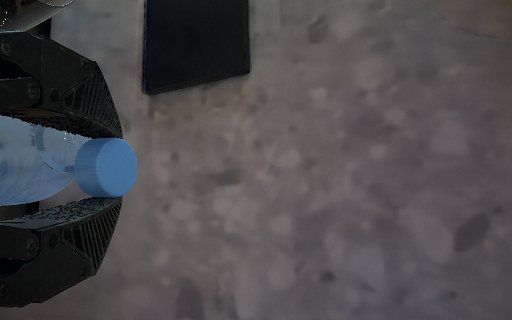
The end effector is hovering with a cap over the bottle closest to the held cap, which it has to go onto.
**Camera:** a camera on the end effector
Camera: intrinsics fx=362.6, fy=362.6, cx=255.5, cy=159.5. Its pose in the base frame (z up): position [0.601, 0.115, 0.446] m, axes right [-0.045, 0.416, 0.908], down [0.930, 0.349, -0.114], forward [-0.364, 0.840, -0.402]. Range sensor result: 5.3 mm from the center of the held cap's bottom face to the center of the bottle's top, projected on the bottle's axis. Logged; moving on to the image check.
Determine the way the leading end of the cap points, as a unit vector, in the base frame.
[-0.07, -0.10, -0.99]

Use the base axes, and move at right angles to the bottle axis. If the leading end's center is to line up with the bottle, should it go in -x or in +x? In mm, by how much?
-x, 12.4 mm

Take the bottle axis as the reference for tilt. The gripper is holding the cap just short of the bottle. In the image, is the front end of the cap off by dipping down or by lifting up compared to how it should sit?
up

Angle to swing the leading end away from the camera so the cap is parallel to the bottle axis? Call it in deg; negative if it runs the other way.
3

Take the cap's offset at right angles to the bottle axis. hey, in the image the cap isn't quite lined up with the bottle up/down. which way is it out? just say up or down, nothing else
down

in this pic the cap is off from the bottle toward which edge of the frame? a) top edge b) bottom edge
b

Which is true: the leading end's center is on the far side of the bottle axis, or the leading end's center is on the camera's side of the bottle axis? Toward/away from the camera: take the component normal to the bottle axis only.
Far side

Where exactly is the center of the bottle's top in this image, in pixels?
[79, 139]

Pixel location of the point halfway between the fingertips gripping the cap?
[112, 167]

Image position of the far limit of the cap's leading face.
[117, 163]

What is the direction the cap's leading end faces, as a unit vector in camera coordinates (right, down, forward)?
[-0.94, 0.02, 0.34]

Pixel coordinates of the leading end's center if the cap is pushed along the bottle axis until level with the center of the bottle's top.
[90, 168]
